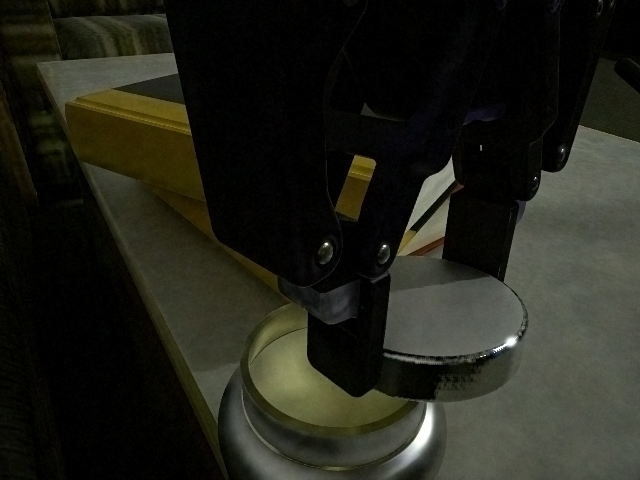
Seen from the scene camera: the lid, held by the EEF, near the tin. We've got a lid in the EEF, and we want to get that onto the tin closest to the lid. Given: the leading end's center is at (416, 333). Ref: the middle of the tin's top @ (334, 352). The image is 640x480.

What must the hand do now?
Tilt the lid's upper end 3° right and 7° towards the camera, pivoting on its leading end. Shift the lid 25.4 mm left and 8.0 mm towards the camera. Then slide it straight on.
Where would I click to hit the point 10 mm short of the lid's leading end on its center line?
(418, 306)
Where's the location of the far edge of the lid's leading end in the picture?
(415, 286)
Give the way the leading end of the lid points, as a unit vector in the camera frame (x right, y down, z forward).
[0.01, 0.92, 0.39]
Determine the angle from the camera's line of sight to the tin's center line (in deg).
46°
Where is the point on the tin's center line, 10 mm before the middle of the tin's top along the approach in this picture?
(336, 329)
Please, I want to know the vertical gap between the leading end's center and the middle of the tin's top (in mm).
5.6 mm
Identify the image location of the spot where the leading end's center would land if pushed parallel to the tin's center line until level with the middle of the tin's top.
(414, 346)
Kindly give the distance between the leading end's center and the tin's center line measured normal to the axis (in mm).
26.6 mm
